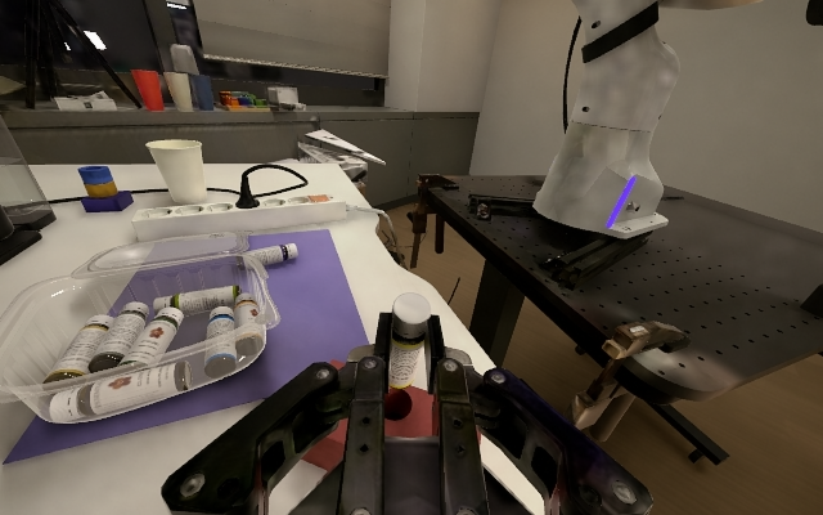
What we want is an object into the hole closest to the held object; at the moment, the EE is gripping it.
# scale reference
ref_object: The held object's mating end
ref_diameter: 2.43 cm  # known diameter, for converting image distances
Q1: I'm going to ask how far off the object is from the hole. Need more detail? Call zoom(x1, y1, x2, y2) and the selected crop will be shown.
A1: zoom(260, 220, 460, 420)
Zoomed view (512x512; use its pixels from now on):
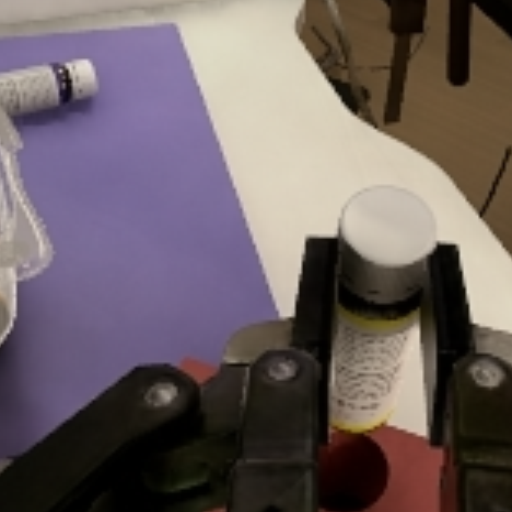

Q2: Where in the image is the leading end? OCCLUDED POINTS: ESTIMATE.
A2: (354, 393)

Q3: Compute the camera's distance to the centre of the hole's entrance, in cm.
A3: 24.2 cm

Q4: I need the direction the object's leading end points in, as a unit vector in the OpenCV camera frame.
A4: [-0.12, 0.72, 0.69]

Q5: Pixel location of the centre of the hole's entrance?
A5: (344, 469)

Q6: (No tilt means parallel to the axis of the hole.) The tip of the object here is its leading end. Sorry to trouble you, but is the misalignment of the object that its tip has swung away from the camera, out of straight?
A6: Yes

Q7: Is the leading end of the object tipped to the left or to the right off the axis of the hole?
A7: Left

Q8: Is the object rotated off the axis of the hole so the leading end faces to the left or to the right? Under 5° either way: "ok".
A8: ok

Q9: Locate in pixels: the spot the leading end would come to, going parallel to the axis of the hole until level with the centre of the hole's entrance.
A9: (349, 440)

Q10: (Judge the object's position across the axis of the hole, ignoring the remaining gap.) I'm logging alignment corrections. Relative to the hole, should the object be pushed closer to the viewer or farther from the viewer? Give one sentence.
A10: It should be pushed closer to the viewer.

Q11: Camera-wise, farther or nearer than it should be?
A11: Farther

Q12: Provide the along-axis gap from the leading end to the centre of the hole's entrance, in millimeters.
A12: 19.9 mm
